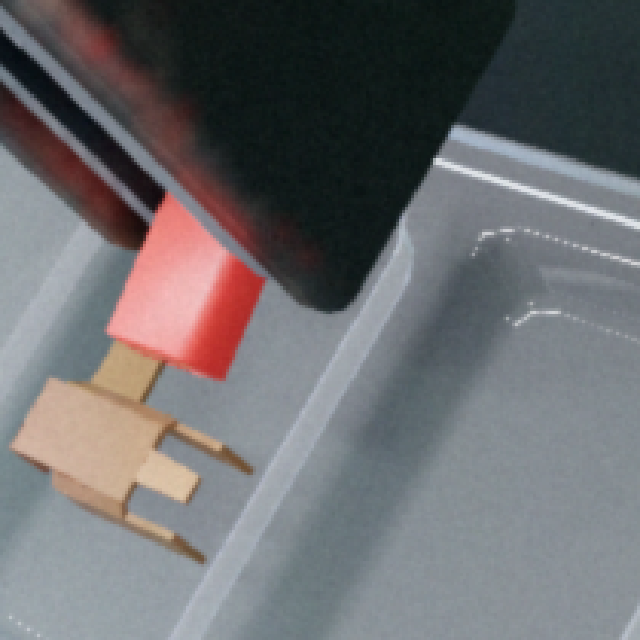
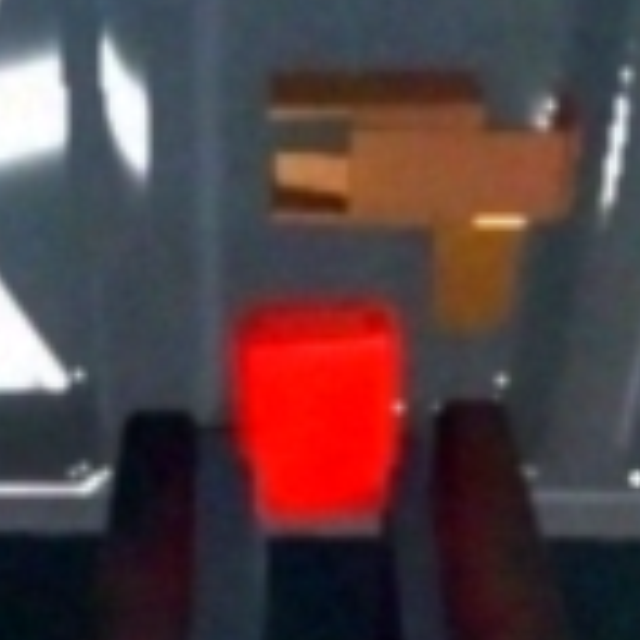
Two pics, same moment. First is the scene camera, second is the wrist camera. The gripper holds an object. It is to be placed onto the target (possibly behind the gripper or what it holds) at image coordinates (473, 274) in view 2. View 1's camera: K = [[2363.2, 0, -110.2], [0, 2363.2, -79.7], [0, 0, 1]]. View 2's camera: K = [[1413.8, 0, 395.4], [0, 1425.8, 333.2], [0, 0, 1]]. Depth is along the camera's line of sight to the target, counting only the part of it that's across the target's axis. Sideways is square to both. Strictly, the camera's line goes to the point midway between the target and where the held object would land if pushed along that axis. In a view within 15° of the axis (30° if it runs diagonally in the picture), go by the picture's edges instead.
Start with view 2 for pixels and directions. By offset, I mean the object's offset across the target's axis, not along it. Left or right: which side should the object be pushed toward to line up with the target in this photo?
right
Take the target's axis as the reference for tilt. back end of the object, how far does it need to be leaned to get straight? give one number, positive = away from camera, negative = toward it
+7°
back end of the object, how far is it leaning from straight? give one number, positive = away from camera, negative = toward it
-7°
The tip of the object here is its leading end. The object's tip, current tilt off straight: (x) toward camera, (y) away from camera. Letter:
y
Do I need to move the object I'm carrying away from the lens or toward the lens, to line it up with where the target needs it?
I need to move it toward the lens.
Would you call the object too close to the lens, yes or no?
No
